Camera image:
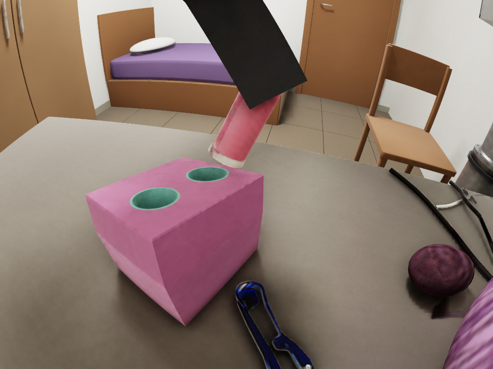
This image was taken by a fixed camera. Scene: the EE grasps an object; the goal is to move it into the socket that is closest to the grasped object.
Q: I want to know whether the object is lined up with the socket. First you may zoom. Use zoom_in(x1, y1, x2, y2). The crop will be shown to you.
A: zoom_in(170, 70, 320, 220)
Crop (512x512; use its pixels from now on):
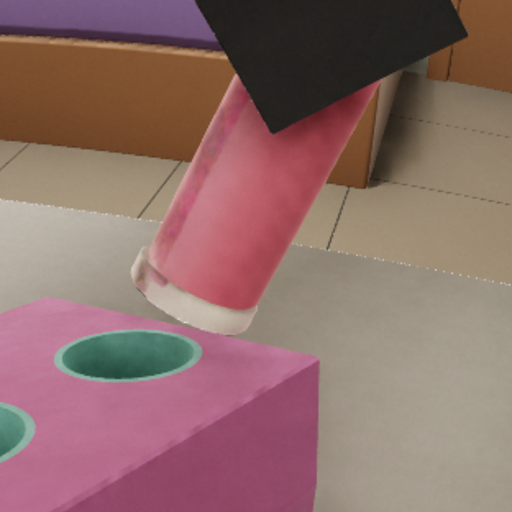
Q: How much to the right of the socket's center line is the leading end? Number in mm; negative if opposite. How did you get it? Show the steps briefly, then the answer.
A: Leading end at (188, 299), socket at (127, 353)
Gap along the axis ≈ 10.5 mm
Pushed straight in, it lands at (190, 359)
Its miss has a component of 62.8 px to the right
Scale that way ≈ 5.92 px/mm
Offset = 62.8 / 5.92 = 10.6 mm
Final answer: +10.6
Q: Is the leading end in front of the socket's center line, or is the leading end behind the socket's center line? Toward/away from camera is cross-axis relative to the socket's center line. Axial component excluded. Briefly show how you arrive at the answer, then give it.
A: Leading end at (188, 299), socket at (127, 353)
Gap along the axis ≈ 10.5 mm
Pushed straight in, it lands at (190, 359)
Its miss has a component of 9.8 px toward the viewer
Scale that way ≈ 2.1 px/mm
Offset = 9.8 / 2.1 = 4.7 mm
Final answer: in front
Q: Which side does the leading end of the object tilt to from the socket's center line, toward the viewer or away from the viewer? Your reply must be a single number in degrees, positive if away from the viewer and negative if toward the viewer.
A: +7
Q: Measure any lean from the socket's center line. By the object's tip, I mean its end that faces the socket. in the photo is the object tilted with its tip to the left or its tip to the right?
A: left
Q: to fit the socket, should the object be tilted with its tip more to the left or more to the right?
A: right
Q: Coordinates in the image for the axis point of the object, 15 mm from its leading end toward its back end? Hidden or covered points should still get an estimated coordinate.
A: (229, 219)
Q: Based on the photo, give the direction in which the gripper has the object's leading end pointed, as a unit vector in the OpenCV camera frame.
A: [-0.45, 0.80, 0.39]
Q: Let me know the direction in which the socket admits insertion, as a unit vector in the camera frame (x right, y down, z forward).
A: [0.01, 0.92, 0.39]
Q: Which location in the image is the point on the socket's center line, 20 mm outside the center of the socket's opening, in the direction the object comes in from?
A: (120, 239)
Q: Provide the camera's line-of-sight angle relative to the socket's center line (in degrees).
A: 70
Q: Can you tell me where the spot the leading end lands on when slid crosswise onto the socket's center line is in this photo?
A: (123, 295)
